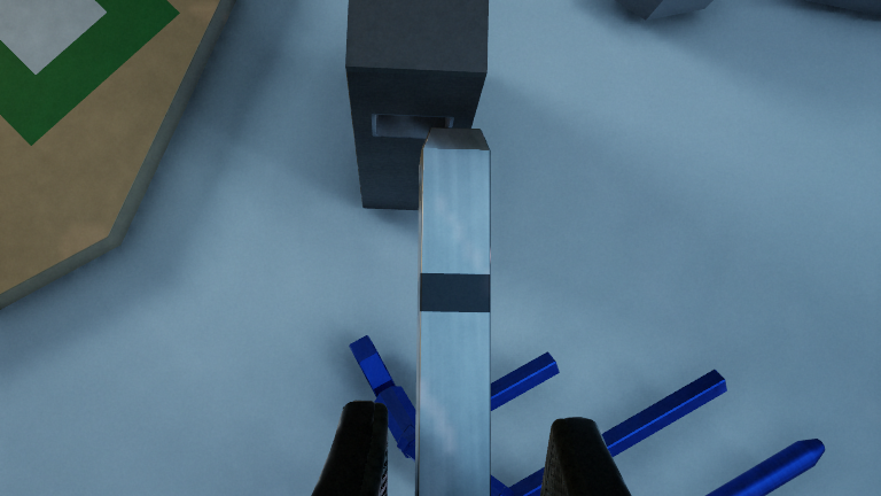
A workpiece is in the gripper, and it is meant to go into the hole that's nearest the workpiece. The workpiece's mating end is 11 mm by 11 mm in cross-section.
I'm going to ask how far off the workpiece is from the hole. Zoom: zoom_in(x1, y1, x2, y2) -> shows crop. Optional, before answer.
zoom_in(300, 10, 670, 380)
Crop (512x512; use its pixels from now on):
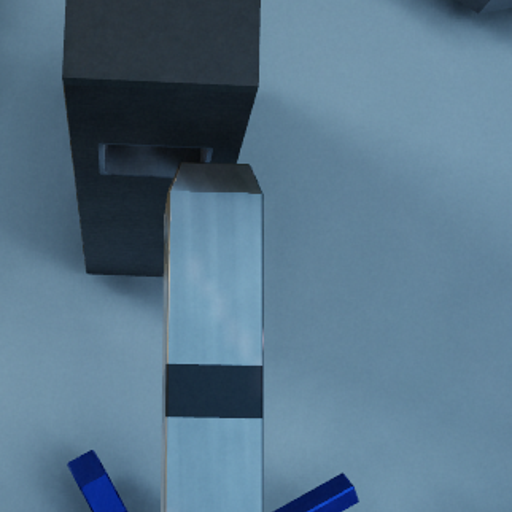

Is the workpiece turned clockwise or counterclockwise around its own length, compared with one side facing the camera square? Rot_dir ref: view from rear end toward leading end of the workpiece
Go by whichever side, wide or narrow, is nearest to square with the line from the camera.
Clockwise

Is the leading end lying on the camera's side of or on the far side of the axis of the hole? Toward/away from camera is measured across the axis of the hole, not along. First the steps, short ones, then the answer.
Leading end at (212, 172), hole at (154, 161)
Gap along the axis ≈ 3.7 mm
Pushed straight in, it lands at (213, 142)
Its miss has a component of 21.0 px towards the camera
Scale that way ≈ 2.41 px/mm
Offset = 21.0 / 2.41 = 8.7 mm
Answer: Camera's side

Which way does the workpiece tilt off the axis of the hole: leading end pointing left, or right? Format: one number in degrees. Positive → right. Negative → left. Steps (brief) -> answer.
Leading end at (212, 172)
30 mm back along its center line: (210, 423)
If it were straight, that would be at (205, 423)
The difference has a component of 5.0 px right
At about 8.67 px/mm, that's 5.0 / 8.67 = 0.6 mm
Its rear end leans asin(0.6 / 30) = 1° that way, so its leading end points left
Answer: -1

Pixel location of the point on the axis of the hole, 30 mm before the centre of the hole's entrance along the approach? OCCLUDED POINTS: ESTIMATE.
(146, 399)
